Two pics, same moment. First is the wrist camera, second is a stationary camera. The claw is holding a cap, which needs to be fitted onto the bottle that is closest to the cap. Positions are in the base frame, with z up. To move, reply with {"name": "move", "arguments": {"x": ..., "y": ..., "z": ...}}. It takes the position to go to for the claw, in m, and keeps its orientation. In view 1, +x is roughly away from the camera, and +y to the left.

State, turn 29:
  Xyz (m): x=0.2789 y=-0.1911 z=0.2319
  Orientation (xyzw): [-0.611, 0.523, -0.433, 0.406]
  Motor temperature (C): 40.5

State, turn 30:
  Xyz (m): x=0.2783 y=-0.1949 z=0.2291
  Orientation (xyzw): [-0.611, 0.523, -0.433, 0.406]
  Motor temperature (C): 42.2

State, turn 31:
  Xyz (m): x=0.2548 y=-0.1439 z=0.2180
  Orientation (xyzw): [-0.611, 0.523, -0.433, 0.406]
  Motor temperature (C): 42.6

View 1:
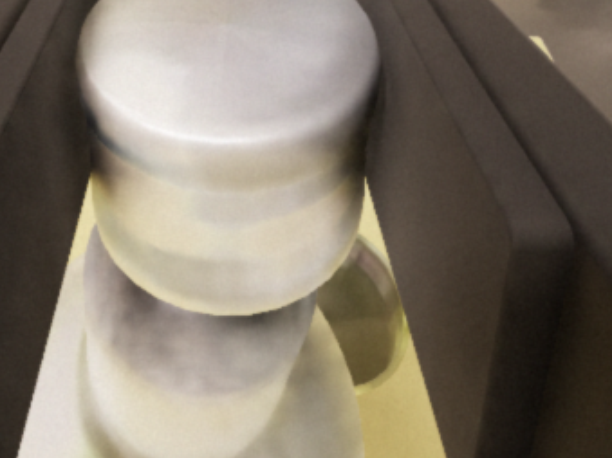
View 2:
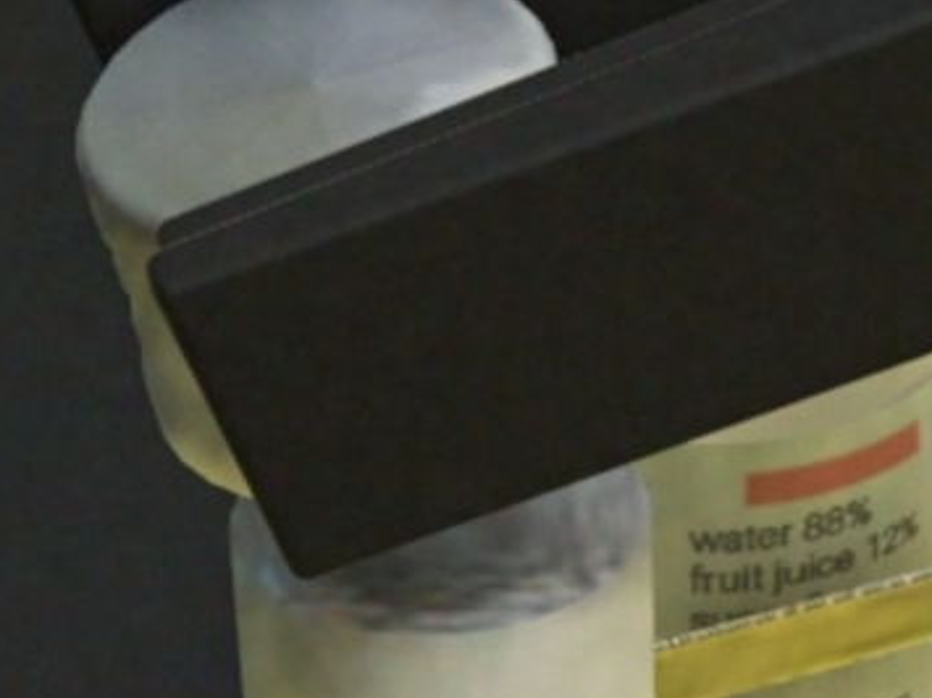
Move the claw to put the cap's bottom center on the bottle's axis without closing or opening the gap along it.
{"name": "move", "arguments": {"x": 0.2519, "y": -0.1423, "z": 0.2180}}
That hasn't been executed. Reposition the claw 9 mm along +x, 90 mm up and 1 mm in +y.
{"name": "move", "arguments": {"x": 0.2638, "y": -0.1429, "z": 0.3080}}
